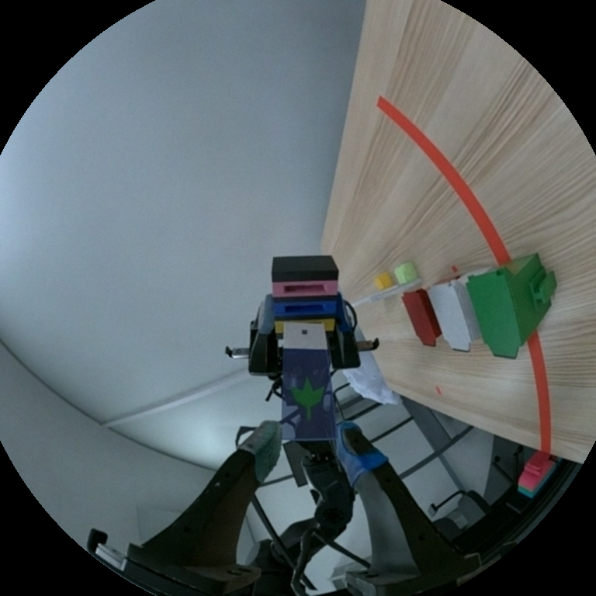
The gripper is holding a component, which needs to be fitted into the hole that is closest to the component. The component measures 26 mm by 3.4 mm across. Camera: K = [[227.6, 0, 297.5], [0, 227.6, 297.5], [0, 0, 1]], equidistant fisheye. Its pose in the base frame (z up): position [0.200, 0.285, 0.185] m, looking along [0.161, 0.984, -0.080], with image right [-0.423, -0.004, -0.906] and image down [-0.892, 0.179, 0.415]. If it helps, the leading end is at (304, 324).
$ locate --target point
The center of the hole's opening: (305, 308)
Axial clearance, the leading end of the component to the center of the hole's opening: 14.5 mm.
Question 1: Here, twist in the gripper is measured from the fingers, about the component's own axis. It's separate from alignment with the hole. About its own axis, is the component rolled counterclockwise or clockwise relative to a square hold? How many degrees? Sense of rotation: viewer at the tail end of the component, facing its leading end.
clockwise, 6 degrees
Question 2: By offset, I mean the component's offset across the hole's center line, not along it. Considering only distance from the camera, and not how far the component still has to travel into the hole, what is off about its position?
It is too far from the camera
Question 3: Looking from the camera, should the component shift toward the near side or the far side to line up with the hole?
Near side
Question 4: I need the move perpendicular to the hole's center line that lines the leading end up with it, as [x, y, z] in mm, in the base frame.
[1.2, -1.9, -2.6]
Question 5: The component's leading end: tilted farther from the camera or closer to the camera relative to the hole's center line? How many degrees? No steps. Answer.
closer, 5 degrees
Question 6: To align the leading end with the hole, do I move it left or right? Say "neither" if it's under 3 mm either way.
neither
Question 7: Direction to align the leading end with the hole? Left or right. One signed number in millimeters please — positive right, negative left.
2.1
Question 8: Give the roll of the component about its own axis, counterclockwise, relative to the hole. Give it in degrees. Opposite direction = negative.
-4
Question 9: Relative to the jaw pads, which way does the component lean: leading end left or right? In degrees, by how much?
left, 3 degrees
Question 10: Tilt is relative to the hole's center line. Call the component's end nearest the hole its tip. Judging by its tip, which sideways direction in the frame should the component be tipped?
Left
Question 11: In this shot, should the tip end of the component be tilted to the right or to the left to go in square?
It should be tilted to the left.
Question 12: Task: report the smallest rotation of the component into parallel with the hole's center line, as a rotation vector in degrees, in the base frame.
[3, -1, 4]
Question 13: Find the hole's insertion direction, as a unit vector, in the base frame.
[0.63, 0.74, -0.25]
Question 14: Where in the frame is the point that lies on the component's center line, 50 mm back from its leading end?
(307, 392)
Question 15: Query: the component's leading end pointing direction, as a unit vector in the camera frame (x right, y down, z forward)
[-0.02, -0.61, 0.79]
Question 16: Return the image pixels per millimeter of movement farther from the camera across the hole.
1.2
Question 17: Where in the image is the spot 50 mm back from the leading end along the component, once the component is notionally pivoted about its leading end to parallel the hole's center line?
(310, 387)
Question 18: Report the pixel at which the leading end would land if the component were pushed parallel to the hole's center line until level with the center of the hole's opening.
(302, 311)
